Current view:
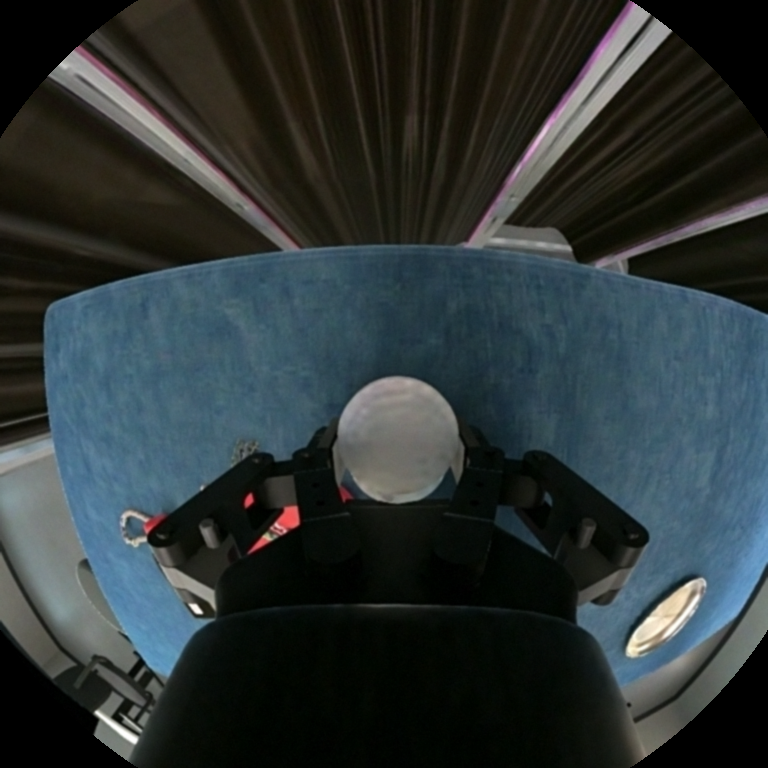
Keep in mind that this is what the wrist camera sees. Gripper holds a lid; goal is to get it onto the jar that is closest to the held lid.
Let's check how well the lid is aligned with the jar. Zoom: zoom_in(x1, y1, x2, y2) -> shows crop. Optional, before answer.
zoom_in(270, 280, 540, 550)
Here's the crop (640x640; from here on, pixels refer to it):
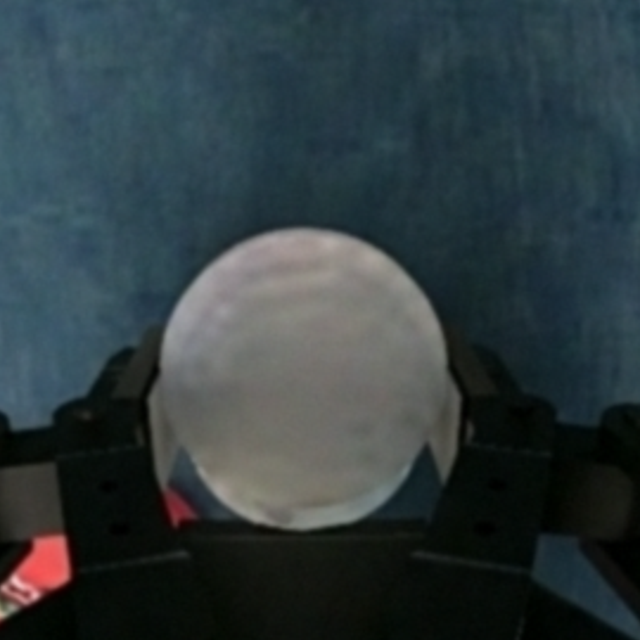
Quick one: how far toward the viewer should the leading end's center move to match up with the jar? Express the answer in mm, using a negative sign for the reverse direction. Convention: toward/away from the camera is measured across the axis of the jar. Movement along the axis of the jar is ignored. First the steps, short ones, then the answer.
Leading end at x=303, y=364, jar at x=303, y=428
Gap along the axis ≈ 5.0 mm
Pushed straight on, it lands at x=303, y=357
Its miss has a component of 70.7 px toward the viewer
Scale that way ≈ 4.75 px/mm
Offset = 70.7 / 4.75 = 14.9 mm
=> -14.9
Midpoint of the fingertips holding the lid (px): x=304, y=374
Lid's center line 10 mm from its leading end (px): x=303, y=379
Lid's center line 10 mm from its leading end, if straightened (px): x=303, y=379
